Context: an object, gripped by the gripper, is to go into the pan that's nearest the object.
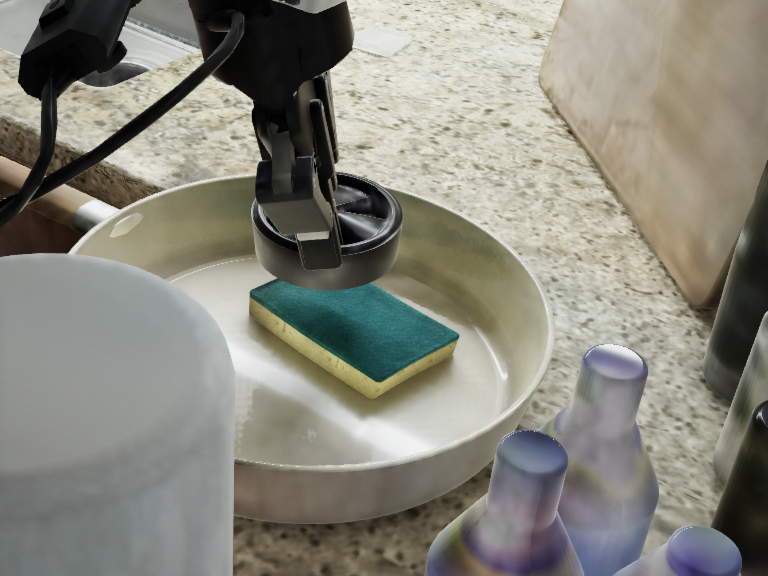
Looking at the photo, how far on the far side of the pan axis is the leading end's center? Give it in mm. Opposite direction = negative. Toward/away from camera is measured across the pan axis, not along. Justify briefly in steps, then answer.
Leading end at [326, 247], pan at [306, 295]
Gap along the axis ≈ 10.9 mm
Pushed straight in, it lands at [325, 262]
Its miss has a component of 33.8 px away from the camera
Scale that way ≈ 0.96 px/mm
Offset = 33.8 / 0.96 = 35.2 mm
Answer: +35.2
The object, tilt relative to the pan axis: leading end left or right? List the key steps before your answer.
Leading end at [326, 247]
10 mm back along its center line: [326, 233]
If it were straight, that would be at [327, 233]
The difference has a component of 0.6 px left
At about 1.69 px/mm, that's 0.6 / 1.69 = 0.4 mm
Its tail end leans asin(0.4 / 10) = 2° that way, so its leading end points right
Answer: Right
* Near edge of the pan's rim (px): [292, 464]
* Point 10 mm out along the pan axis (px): [307, 280]
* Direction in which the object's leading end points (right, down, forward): [-0.06, 0.81, 0.59]
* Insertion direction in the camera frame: [-0.09, 0.82, 0.57]
